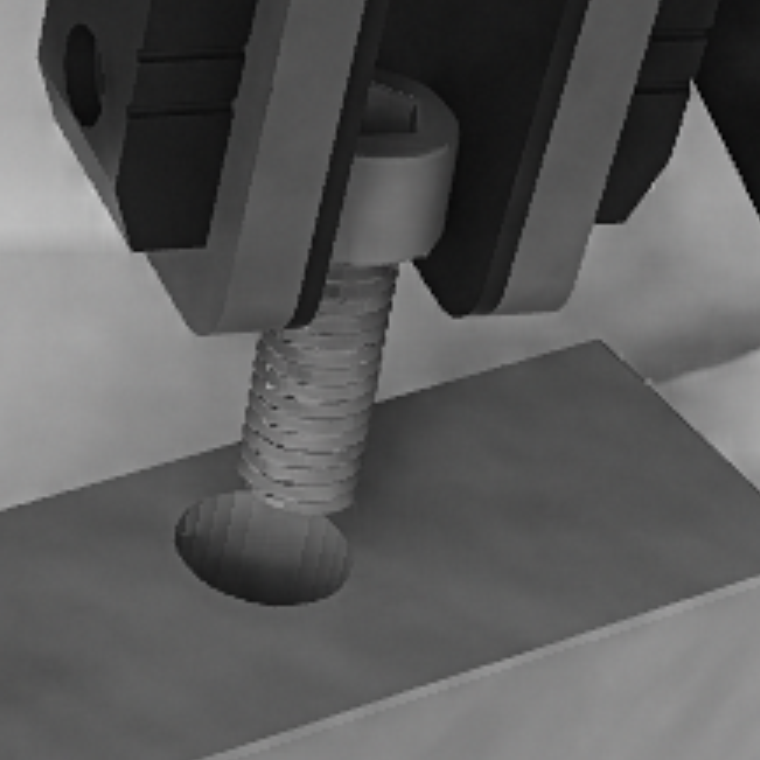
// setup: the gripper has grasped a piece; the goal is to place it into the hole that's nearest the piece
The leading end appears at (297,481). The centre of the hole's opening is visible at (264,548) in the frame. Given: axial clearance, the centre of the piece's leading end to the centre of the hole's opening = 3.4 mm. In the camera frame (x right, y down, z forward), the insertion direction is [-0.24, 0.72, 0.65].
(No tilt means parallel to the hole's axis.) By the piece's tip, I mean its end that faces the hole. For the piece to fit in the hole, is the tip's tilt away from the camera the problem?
No
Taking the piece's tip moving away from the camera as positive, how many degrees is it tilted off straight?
-6°
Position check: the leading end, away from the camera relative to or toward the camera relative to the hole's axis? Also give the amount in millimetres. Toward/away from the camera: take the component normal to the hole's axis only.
Away, 3.6 mm
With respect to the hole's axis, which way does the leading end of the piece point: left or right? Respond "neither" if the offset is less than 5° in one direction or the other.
neither
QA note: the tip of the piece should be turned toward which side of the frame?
Left
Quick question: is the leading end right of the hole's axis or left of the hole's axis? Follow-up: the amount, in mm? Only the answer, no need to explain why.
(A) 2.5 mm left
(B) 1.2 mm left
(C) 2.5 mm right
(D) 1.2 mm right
D
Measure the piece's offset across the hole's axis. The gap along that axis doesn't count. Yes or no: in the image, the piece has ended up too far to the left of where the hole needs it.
No
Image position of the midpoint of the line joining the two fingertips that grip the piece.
(346,154)
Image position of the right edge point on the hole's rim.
(352,568)
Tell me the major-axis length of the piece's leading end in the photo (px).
124 px
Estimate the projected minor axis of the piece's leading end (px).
64 px
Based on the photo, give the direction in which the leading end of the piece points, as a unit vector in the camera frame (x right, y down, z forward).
[-0.21, 0.79, 0.57]
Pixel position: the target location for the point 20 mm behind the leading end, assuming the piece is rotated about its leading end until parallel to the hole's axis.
(349,239)
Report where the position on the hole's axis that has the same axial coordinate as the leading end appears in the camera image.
(272,509)
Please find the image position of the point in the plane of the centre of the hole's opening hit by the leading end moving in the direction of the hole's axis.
(288,520)
